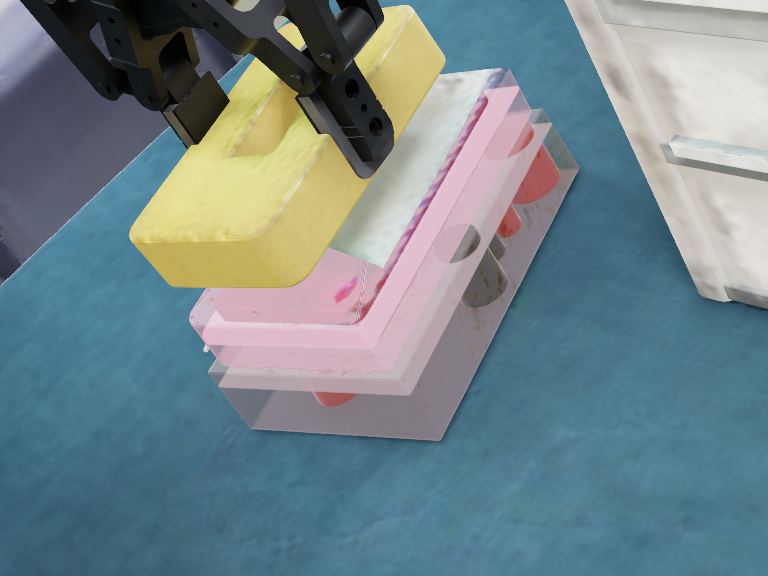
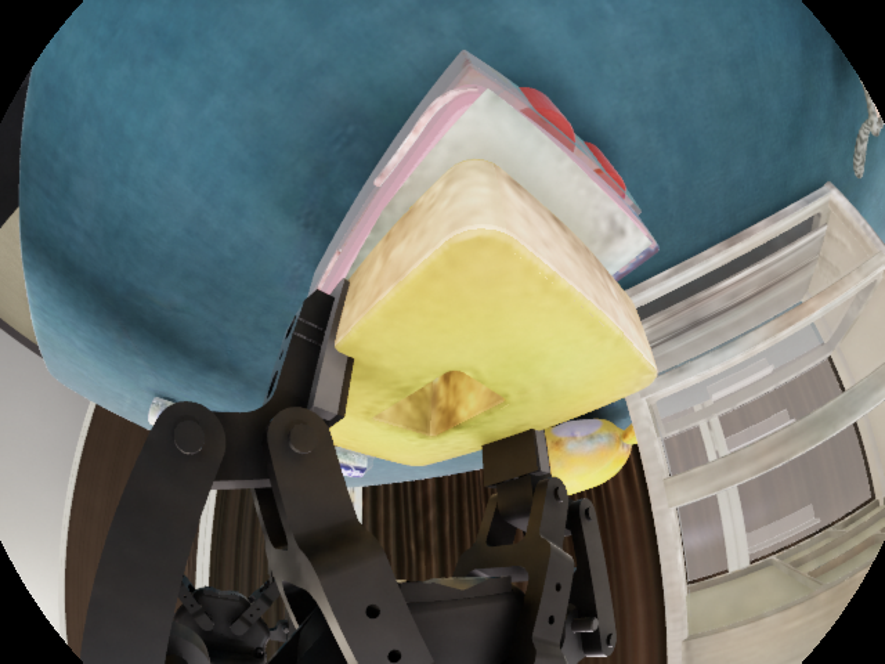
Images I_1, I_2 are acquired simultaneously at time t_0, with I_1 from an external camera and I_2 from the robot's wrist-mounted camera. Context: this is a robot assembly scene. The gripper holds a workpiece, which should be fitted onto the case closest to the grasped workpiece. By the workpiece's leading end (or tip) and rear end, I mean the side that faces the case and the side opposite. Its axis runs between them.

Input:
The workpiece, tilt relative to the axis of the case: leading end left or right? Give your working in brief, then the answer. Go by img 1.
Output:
Leading end at (309, 171)
20 mm back along its center line: (277, 130)
If it were straight, that would be at (281, 128)
The difference has a component of 4.0 px left
At about 2.93 px/mm, that's 4.0 / 2.93 = 1.4 mm
Its rear end leans asin(1.4 / 20) = 4° that way, so its leading end points right
Answer: Right

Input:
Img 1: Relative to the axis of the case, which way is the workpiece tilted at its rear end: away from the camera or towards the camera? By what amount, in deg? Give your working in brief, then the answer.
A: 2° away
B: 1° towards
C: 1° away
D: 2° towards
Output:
If it were straight, the workpiece would be seen about 60° from end-on
It's seen about 62° from end-on
Its rear end leans 62 - 60 = 2° away from the camera, so its leading end points towards the camera
Answer: A

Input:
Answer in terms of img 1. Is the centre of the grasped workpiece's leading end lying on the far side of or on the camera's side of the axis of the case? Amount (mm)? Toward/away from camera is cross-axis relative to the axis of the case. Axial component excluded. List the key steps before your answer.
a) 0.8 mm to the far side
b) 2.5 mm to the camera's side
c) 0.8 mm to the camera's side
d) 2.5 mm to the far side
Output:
Img 1: leading end at (309, 171), case at (346, 192)
Img 2: leading end at (434, 342), case at (454, 309)
Let g be the gap along the axis, d the offset away from img 1's camera, and s the offset to the right in img 1
s ≈ -6.9 mm
In img 1 it looks 13.3 mm out along the axis: 0.85 g + 0.52 d = 13.3
In img 2 it looks 9.9 mm out along the axis: 0.77 g - 0.63 d - 0.09 s = 9.9
Solving: g = 14.1 mm, d = 2.5 mm
Answer: d

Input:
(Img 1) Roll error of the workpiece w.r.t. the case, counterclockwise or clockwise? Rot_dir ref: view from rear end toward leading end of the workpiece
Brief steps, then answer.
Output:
Across its leading end, its midline runs from (229, 289) to (382, 62)
Matched to the case, that would run from (237, 289) to (374, 64)
So it's rolled about 4° clockwise
Answer: Clockwise

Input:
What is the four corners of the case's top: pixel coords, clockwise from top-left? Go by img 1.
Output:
(336, 82), (510, 64), (359, 328), (177, 325)

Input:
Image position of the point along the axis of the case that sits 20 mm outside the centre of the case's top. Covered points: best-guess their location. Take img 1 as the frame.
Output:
(320, 151)

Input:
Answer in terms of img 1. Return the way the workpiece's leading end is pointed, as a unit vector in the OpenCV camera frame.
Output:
[0.51, 0.67, 0.54]

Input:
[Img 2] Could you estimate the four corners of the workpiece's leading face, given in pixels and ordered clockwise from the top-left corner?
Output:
(472, 138), (641, 308), (420, 418), (281, 366)

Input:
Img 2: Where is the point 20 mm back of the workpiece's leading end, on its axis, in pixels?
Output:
(431, 399)

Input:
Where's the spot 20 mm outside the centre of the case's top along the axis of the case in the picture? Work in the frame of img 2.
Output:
(458, 359)

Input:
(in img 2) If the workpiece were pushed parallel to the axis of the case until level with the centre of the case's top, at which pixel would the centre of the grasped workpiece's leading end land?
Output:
(433, 307)

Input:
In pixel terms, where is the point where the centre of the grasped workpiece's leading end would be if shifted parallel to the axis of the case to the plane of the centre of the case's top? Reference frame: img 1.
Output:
(328, 200)
